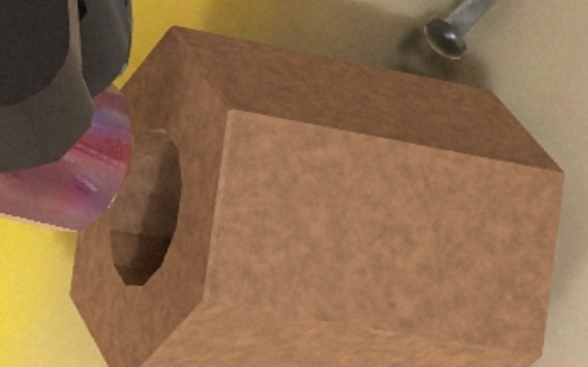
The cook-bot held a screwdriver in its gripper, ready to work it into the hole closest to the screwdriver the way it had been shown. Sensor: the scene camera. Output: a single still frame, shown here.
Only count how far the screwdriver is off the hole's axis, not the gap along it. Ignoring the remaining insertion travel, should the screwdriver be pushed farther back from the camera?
Yes.
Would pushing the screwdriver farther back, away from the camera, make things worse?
No
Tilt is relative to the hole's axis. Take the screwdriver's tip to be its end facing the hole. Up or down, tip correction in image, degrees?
Up 3°
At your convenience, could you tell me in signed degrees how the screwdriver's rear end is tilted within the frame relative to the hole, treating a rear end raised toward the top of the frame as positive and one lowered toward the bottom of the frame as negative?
+3°
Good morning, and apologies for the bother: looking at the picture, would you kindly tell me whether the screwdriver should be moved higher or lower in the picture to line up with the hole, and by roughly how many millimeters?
Lower, by 5.2 mm
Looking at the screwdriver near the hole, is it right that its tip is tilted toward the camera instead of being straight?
No
